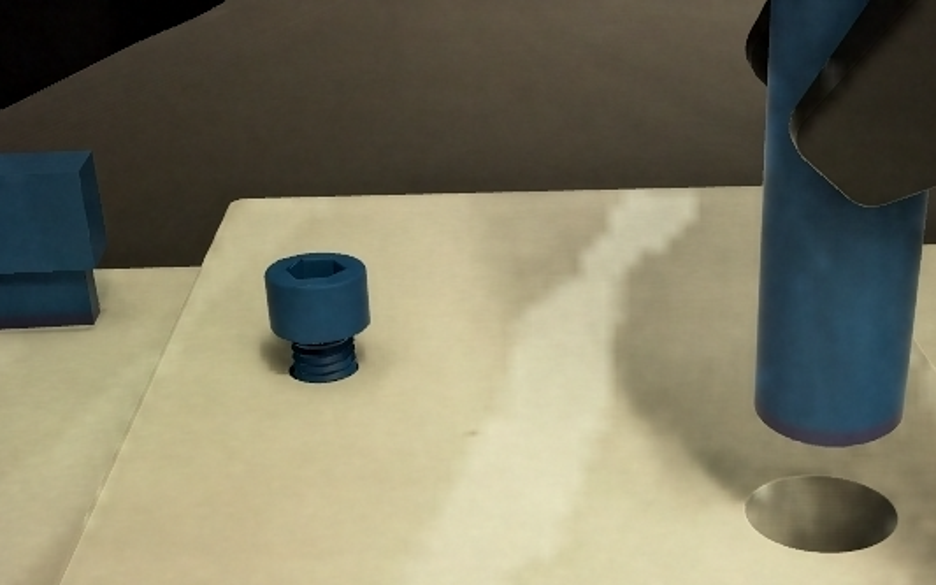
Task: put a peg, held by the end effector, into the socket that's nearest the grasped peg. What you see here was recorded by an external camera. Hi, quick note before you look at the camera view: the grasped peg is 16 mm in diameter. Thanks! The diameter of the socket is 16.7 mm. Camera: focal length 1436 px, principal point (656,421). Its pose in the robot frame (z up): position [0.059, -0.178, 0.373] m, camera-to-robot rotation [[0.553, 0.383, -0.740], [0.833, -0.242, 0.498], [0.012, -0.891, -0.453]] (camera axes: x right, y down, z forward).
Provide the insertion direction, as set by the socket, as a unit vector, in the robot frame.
[0.00, 0.00, -1.00]
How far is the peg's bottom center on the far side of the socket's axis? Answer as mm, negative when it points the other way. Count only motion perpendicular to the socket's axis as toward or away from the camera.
-0.4
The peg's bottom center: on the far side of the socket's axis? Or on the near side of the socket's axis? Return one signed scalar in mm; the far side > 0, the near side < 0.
-0.4
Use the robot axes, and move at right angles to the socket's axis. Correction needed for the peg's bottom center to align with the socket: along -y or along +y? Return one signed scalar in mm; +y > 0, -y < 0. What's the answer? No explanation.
0.3
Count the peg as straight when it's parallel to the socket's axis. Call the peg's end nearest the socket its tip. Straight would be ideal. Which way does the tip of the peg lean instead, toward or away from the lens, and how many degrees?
Away from the lens, 6.6°
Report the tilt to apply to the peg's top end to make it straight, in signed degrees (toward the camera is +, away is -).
-6.6°
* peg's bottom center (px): (828,408)
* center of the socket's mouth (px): (820,511)
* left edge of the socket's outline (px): (745,505)
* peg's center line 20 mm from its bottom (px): (841,240)
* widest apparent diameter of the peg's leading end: 150 px
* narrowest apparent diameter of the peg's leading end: 80 px
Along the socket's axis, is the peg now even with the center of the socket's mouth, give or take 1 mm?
no
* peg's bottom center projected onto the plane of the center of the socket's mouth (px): (820,513)
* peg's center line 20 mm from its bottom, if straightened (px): (841,231)
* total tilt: 6.6°
